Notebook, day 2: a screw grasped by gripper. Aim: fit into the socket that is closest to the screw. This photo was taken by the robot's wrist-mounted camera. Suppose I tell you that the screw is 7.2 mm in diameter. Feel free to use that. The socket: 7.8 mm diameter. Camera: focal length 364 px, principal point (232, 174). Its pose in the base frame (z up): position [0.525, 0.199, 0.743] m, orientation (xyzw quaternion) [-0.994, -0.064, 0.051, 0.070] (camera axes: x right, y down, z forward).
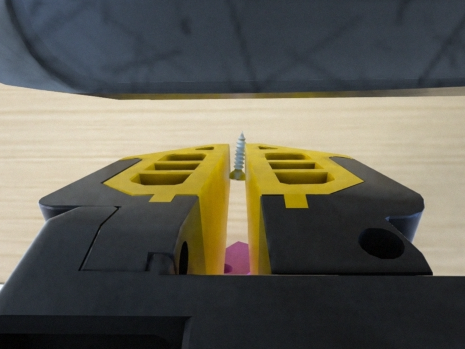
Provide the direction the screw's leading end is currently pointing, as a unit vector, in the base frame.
[0.00, -0.95, -0.30]
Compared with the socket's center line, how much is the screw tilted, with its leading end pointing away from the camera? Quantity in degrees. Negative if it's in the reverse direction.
0
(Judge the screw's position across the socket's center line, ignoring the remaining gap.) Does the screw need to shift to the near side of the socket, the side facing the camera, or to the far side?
near
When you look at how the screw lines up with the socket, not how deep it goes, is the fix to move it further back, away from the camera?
No
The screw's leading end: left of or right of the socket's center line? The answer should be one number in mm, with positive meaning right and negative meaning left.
1.5
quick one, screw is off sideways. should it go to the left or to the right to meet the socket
to the left
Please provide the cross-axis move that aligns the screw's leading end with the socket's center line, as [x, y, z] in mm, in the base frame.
[-1.0, -1.4, 4.8]
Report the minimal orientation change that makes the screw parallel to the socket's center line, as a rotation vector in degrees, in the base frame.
[-1, 0, -1]
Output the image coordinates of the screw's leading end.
(237, 179)
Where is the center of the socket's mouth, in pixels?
(221, 267)
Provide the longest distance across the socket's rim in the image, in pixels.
23
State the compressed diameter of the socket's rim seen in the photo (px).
10
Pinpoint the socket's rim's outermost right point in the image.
(233, 269)
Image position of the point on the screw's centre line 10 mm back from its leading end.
(240, 150)
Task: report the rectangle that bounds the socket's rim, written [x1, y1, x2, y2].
[210, 262, 233, 273]
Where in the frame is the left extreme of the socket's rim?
(210, 266)
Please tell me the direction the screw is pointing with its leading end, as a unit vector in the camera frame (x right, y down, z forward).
[-0.11, 0.98, 0.17]
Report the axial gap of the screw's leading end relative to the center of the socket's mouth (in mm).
29.5
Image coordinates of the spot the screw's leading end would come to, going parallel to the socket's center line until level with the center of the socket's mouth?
(226, 262)
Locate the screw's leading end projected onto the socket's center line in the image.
(232, 181)
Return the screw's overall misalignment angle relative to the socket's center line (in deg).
1
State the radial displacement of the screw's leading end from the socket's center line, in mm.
5.1
